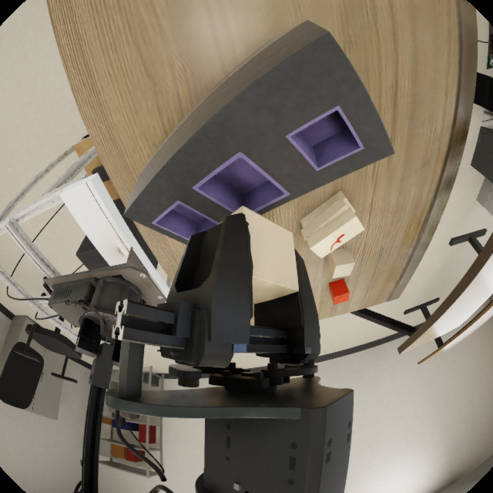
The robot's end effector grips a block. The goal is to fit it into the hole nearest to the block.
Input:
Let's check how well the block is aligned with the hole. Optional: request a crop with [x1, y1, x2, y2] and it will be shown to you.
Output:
[170, 120, 350, 300]
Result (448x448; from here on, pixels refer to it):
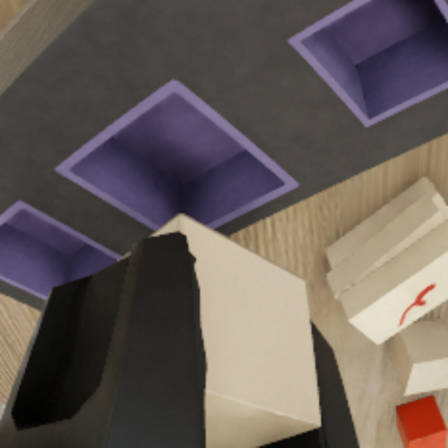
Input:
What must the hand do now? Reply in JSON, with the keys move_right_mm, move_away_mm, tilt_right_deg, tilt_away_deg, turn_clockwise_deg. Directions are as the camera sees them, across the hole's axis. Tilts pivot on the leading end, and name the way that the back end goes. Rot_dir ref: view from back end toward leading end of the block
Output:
{"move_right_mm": -4.6, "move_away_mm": 0.4, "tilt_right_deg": -3, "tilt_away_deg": 2, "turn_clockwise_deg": 6}
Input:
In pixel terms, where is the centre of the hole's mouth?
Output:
[177, 175]
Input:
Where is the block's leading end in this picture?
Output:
[194, 280]
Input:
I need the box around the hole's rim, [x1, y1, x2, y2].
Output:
[67, 90, 287, 239]
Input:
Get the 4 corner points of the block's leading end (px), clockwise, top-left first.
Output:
[84, 284], [179, 208], [306, 277], [205, 331]
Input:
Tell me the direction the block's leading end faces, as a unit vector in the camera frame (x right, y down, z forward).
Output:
[-0.01, -0.87, 0.49]
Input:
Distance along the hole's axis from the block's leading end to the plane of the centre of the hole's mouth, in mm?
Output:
25.9 mm
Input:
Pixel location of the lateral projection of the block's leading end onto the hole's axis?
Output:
[169, 279]
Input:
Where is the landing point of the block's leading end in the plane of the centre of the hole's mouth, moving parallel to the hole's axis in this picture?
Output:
[199, 175]
